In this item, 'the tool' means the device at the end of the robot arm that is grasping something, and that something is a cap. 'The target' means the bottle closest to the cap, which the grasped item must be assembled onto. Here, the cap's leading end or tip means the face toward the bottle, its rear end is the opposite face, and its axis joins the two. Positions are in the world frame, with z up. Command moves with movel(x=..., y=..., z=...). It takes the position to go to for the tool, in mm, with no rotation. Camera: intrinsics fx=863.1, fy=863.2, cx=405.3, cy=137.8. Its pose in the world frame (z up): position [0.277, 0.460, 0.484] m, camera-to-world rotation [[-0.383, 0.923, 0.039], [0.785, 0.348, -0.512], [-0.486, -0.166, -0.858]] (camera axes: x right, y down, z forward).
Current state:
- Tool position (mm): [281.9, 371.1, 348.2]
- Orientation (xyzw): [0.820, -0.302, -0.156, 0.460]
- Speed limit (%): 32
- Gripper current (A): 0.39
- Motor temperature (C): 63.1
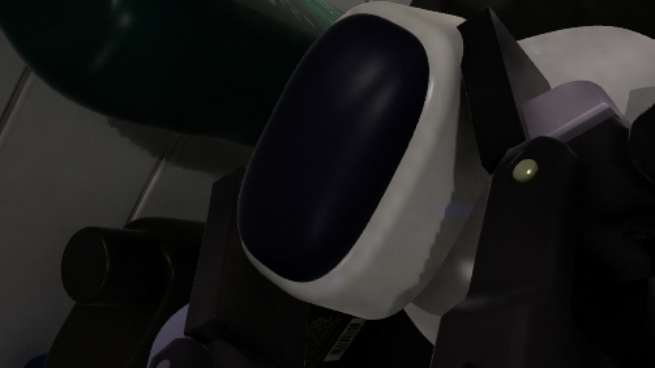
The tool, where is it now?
[281.9, 371.1, 348.2]

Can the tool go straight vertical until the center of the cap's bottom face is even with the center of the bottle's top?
movel(x=281.9, y=371.1, z=321.8)
